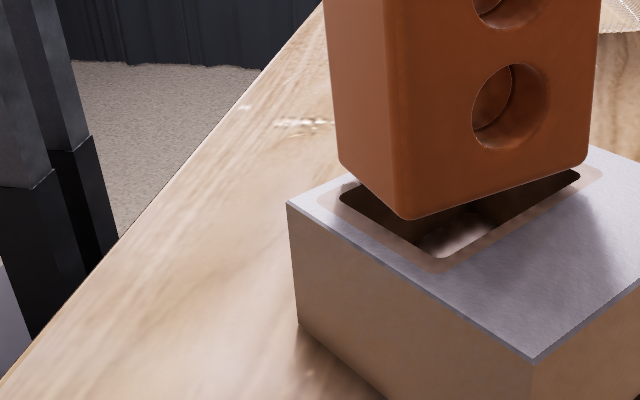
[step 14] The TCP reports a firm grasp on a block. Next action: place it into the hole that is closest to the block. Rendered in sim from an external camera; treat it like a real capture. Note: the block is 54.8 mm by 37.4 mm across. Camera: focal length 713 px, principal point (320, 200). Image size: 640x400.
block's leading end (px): (458, 167)
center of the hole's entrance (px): (460, 186)
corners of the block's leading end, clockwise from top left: (339, 167), (501, 120), (587, 166), (405, 227)
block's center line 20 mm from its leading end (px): (458, 96)
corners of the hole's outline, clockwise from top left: (334, 197), (475, 130), (585, 175), (440, 261)
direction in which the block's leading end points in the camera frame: [0.10, 0.87, 0.49]
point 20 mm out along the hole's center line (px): (463, 118)
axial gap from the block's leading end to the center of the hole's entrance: 6 mm
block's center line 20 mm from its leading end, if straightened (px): (462, 97)
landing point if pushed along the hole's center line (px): (458, 185)

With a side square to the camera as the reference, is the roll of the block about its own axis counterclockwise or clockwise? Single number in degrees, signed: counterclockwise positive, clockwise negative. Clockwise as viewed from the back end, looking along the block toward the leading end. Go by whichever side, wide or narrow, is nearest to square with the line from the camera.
32.7

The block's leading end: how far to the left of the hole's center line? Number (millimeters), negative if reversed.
1

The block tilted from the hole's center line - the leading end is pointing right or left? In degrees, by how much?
2.8° right

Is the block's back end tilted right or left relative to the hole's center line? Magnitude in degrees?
2.8° left

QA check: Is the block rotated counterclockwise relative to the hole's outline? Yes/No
No

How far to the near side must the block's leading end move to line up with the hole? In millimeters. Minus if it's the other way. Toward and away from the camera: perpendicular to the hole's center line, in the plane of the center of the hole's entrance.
0

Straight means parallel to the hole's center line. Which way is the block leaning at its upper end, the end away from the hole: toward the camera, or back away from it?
Back away from it

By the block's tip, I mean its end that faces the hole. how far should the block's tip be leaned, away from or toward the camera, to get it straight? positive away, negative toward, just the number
+2.1°
